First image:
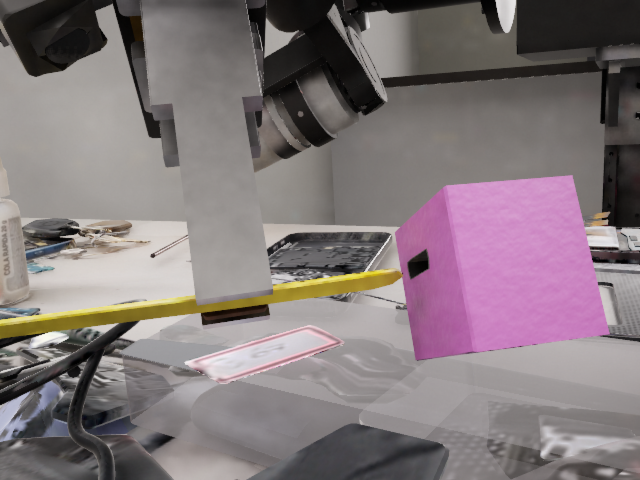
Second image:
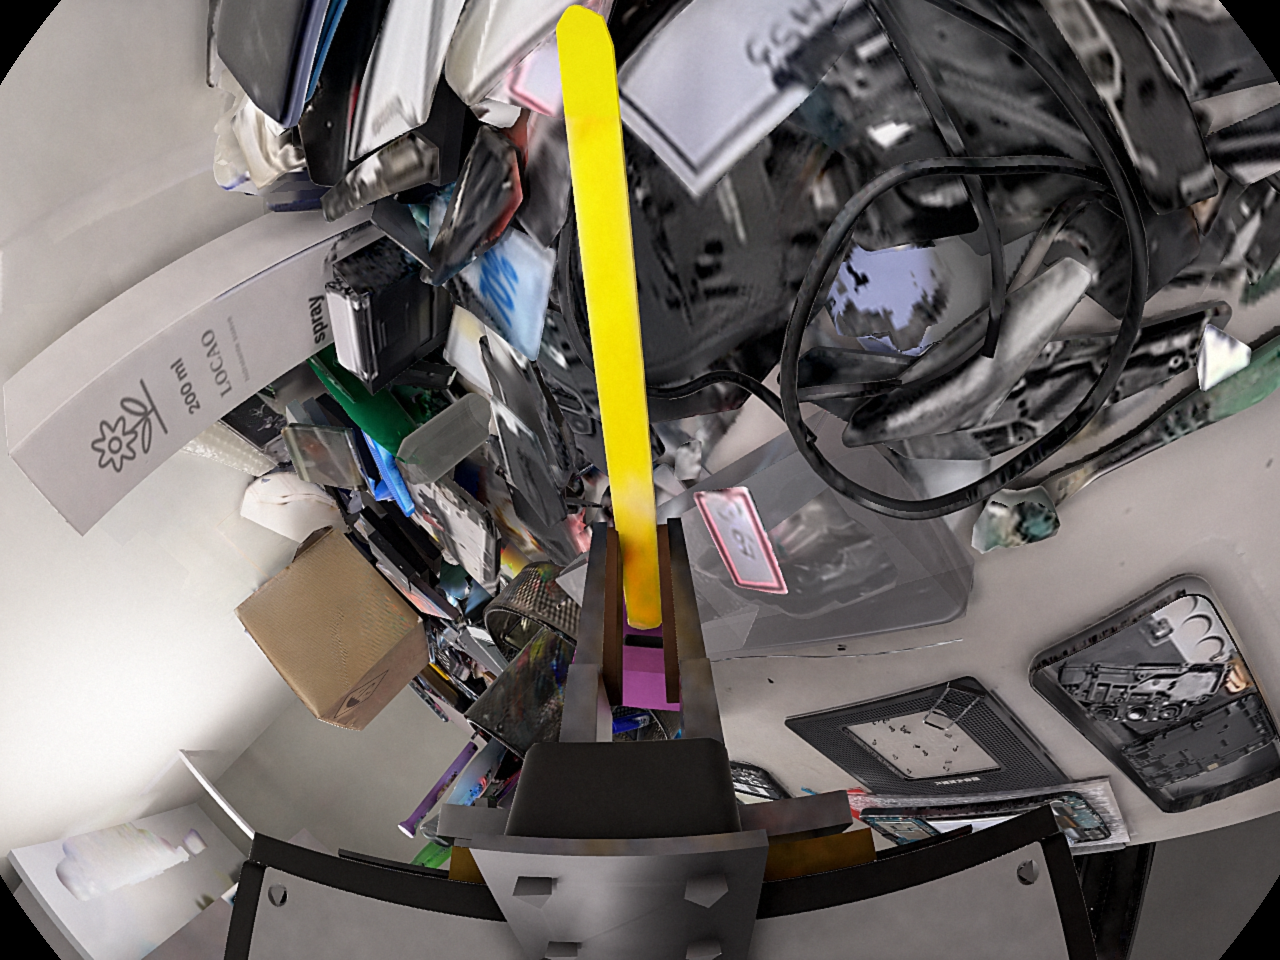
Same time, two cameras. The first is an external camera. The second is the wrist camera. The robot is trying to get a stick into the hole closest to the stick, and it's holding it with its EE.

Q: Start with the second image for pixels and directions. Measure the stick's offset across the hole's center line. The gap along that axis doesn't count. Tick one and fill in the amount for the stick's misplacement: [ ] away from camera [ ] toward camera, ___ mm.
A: Away from camera, 2 mm

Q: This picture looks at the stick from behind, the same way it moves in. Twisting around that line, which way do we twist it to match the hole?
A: Clockwise.

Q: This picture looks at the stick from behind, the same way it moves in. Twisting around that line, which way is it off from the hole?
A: Counterclockwise.
